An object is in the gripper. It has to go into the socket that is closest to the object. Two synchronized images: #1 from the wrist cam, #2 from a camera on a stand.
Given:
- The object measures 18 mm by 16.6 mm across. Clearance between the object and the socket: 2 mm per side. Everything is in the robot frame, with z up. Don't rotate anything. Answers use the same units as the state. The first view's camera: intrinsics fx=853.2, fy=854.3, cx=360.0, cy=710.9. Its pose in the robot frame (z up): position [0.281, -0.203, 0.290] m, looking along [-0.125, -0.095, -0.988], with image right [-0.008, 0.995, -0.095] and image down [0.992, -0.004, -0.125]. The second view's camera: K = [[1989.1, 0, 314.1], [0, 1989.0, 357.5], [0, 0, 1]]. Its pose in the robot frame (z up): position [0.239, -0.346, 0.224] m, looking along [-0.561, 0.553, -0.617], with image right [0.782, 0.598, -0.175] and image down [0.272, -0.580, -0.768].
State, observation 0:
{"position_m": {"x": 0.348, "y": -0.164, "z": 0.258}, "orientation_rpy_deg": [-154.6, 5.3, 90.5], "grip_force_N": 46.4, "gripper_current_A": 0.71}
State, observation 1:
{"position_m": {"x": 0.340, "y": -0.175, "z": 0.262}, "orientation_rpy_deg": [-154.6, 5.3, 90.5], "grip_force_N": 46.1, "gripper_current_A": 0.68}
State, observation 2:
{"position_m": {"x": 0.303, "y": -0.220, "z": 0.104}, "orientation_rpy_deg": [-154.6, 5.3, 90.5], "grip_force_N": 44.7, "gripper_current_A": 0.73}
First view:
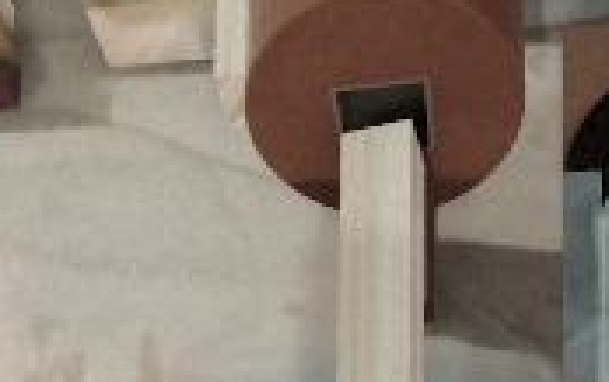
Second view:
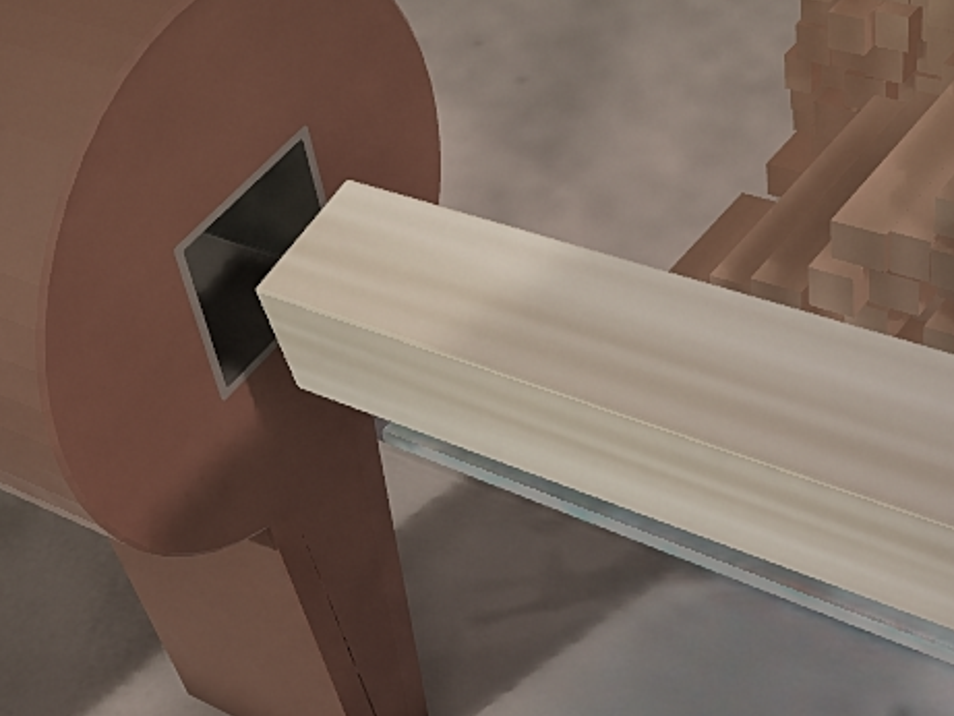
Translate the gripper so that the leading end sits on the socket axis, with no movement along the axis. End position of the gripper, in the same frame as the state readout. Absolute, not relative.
{"x": 0.303, "y": -0.220, "z": 0.104}
